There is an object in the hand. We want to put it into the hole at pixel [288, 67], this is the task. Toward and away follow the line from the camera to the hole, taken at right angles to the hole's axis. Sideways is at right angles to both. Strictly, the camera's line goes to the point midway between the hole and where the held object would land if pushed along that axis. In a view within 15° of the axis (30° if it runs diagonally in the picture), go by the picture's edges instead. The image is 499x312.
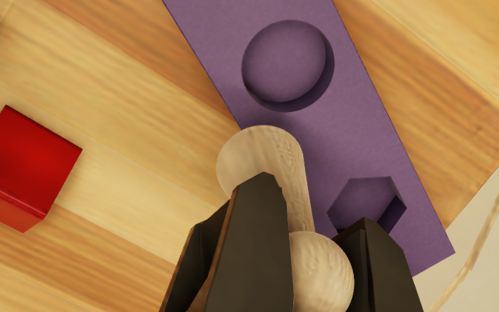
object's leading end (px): (259, 164)
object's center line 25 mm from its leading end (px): (278, 214)
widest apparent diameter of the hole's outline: 96 px
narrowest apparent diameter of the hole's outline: 89 px
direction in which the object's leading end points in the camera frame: [-0.18, -0.44, 0.88]
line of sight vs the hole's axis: 19 deg
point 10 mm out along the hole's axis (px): (295, 76)
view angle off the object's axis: 30 deg
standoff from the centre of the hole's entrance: 25.8 mm
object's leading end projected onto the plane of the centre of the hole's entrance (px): (245, 130)
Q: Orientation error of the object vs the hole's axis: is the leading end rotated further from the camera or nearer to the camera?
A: nearer
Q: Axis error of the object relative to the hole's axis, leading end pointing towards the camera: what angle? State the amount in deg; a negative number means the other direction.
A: 4
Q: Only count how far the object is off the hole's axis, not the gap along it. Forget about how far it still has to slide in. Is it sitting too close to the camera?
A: No
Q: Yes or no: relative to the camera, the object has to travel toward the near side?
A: Yes
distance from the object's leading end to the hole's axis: 23.5 mm
